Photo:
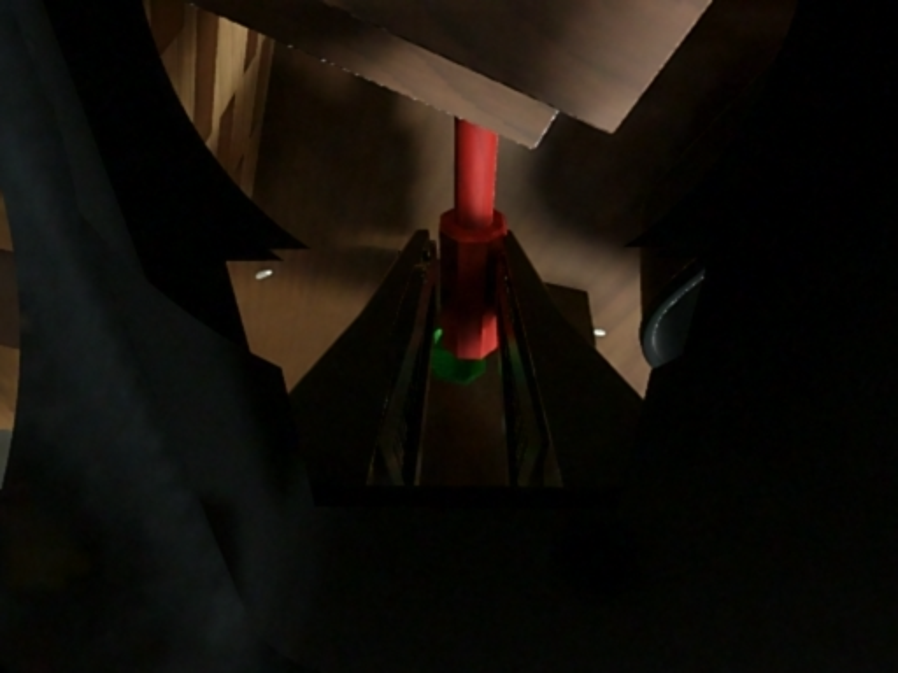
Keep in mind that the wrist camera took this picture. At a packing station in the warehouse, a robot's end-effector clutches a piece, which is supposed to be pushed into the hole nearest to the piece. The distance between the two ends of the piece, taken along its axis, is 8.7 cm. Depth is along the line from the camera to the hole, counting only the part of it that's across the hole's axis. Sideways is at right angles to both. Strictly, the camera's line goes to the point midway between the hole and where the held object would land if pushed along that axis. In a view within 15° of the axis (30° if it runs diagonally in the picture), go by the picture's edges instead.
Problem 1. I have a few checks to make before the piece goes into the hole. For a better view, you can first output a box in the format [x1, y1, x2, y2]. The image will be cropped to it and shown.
[360, 180, 610, 430]
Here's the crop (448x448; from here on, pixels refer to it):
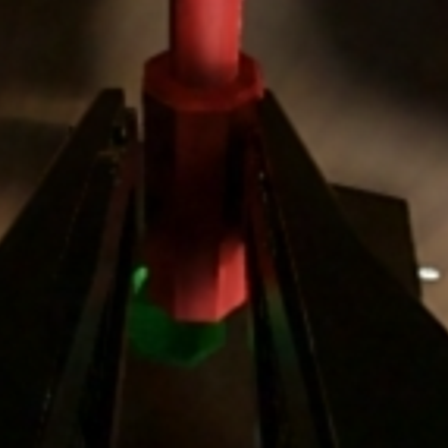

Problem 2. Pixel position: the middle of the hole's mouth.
(167, 311)

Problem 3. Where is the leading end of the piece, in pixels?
(195, 288)

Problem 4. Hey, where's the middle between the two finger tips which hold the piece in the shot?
(199, 122)

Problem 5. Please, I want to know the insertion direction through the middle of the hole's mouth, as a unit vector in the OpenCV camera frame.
[-0.25, 0.58, 0.77]

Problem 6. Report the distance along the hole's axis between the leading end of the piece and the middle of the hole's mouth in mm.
7.1 mm

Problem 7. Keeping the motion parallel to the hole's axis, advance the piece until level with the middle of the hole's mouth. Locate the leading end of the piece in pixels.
(181, 315)

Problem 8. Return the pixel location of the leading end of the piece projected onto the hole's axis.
(179, 283)

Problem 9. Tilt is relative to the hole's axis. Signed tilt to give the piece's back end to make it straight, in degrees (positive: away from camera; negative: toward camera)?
-2°

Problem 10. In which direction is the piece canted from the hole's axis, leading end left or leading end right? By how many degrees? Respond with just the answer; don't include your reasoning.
Right, 17 deg

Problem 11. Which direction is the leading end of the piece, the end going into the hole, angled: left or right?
right

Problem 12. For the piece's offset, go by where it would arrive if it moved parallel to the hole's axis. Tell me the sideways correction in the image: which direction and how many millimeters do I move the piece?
Left, 2.3 mm

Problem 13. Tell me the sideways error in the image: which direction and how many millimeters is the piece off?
Right, 2.3 mm

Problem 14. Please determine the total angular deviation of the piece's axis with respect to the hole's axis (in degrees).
17 deg
